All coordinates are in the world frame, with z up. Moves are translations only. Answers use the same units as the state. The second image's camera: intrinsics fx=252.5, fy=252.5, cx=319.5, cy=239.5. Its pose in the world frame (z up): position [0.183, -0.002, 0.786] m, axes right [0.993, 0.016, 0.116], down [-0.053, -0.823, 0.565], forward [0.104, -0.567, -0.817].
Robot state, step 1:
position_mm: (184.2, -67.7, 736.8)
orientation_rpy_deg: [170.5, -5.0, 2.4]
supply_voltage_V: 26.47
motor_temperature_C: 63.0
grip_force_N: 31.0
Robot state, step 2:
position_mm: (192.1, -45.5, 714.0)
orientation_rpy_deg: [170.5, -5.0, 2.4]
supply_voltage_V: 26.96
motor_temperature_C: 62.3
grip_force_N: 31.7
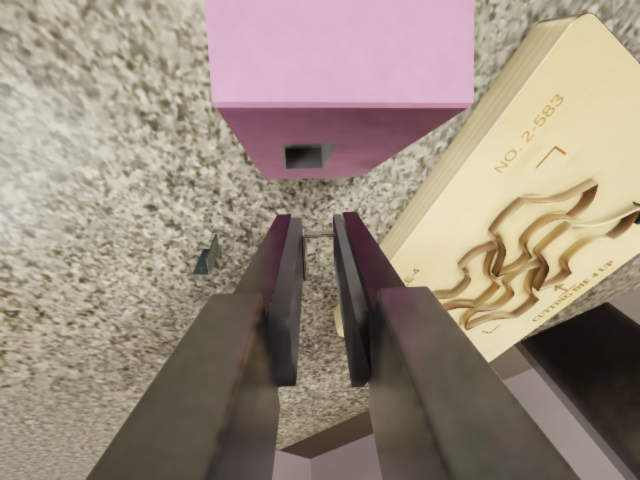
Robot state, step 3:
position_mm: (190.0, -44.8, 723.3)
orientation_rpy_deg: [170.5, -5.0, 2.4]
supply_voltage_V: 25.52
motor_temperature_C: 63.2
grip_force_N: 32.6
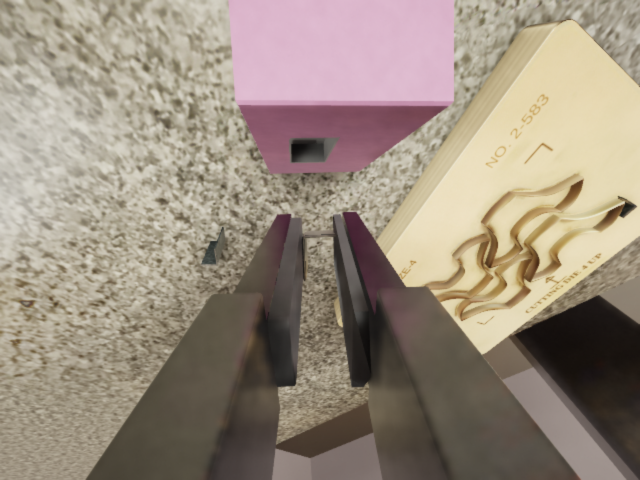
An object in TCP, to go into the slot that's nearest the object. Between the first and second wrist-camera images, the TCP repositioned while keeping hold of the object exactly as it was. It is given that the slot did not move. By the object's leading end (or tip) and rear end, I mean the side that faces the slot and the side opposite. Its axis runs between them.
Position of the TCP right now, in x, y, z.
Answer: (190.0, -44.8, 723.3)
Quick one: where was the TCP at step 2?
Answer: (192.1, -45.5, 714.0)
